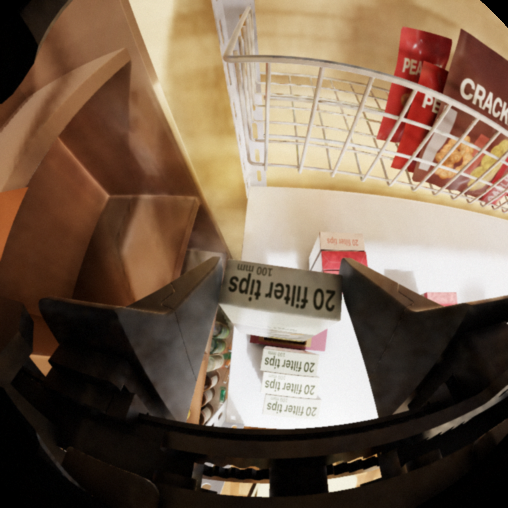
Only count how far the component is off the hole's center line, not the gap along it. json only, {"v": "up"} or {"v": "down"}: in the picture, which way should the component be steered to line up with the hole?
{"v": "down"}
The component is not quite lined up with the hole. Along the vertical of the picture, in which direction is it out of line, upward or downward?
Upward
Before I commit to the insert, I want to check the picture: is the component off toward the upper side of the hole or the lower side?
It's off toward the upper side in the picture.
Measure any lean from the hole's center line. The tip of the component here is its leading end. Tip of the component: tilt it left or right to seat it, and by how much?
Right by 2.3°
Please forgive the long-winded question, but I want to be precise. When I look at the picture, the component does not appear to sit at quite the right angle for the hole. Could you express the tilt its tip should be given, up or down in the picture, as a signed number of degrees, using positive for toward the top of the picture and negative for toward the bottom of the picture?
+5.5°
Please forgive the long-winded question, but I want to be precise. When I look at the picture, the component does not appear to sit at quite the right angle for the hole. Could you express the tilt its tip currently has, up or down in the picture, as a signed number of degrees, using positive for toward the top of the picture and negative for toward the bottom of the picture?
-5.5°
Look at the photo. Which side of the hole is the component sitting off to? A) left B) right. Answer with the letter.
A
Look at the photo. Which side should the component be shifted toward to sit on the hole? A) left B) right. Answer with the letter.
B
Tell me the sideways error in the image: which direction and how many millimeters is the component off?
Left, 17 mm
